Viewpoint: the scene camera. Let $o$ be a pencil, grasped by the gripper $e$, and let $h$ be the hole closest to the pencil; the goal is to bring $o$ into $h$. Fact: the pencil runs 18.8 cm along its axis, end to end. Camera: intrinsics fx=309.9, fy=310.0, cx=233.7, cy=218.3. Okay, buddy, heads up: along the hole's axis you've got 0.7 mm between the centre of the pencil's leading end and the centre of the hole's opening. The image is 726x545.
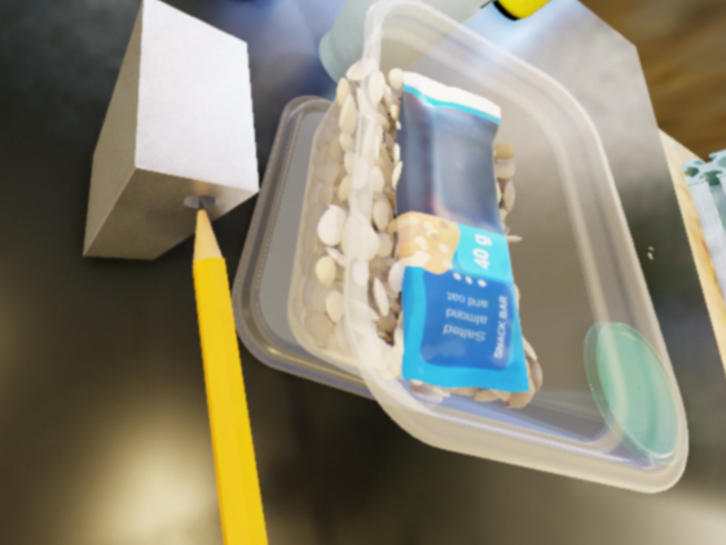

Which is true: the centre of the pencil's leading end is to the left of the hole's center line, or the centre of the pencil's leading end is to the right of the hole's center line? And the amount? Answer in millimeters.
Left, 0.3 mm

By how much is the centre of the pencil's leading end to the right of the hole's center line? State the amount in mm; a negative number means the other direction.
-0.3

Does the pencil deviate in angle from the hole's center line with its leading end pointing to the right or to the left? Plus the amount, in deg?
Left, 6 degrees

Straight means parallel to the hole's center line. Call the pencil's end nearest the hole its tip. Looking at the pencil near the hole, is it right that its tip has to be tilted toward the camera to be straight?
Yes

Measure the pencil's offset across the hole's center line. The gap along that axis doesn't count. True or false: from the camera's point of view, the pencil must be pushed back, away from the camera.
True

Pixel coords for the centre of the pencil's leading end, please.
x=200, y=200

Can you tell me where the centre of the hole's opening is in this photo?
x=201, y=202

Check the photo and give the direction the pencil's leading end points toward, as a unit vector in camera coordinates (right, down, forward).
[-0.16, -0.92, 0.36]

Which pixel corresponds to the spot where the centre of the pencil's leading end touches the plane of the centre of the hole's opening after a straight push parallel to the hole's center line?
x=200, y=198

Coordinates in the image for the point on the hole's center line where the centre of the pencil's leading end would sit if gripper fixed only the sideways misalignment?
x=201, y=204

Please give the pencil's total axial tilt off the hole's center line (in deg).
7 degrees
